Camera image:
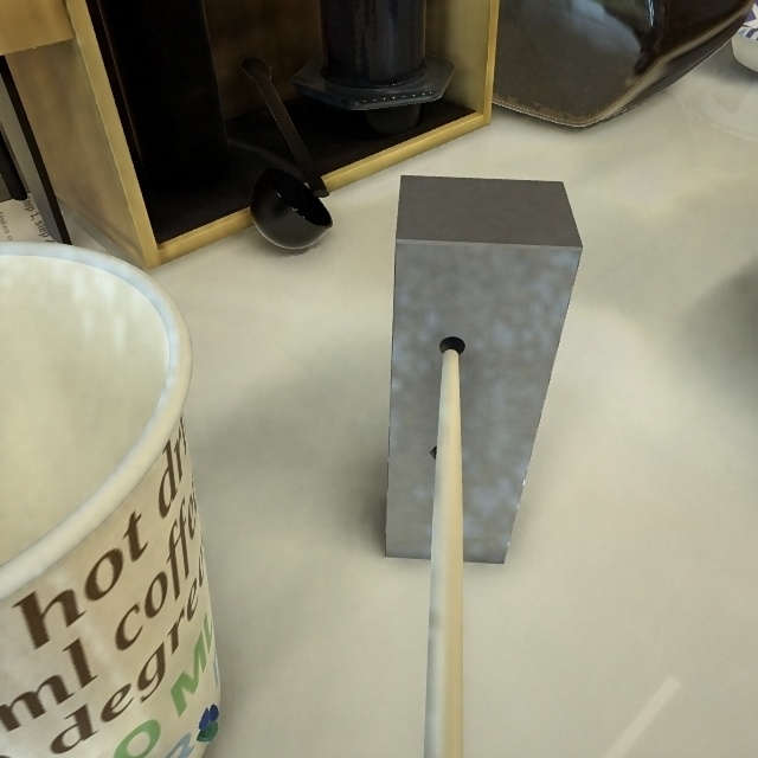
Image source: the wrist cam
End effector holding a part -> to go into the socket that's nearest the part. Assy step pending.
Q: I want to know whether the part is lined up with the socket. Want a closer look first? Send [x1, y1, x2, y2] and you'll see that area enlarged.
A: [380, 300, 510, 430]
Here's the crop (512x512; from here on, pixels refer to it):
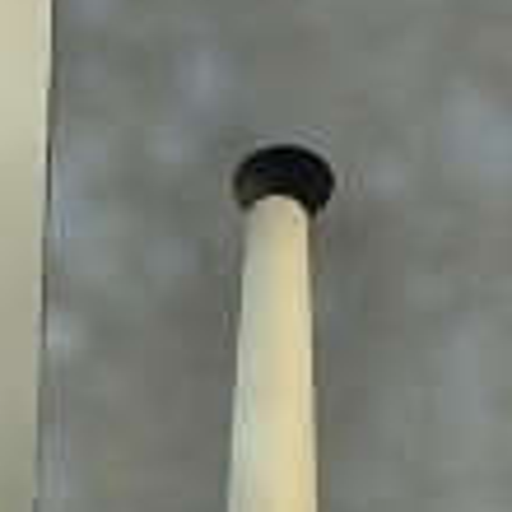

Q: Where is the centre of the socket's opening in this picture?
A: (283,184)

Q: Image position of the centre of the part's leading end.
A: (277,214)

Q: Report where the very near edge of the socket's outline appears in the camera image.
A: (281,144)

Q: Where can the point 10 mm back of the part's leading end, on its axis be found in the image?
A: (275,332)

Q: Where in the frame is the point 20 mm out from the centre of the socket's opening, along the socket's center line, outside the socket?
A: (290,436)

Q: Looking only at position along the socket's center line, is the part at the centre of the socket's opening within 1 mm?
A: Yes

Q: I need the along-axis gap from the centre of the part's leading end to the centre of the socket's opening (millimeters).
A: 0.2

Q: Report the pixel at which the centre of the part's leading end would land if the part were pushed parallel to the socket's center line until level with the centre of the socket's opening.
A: (277,212)

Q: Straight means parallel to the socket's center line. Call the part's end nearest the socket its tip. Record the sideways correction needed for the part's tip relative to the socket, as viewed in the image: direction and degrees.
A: Left, 2°

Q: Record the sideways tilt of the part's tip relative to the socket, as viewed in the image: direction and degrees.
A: Right, 2°

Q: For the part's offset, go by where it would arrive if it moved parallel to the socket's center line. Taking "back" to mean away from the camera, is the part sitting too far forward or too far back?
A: too far back

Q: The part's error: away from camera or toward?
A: Away from the camera.

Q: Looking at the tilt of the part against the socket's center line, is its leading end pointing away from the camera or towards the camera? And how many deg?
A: 1 deg away

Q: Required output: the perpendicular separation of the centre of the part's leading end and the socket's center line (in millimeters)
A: 2.1
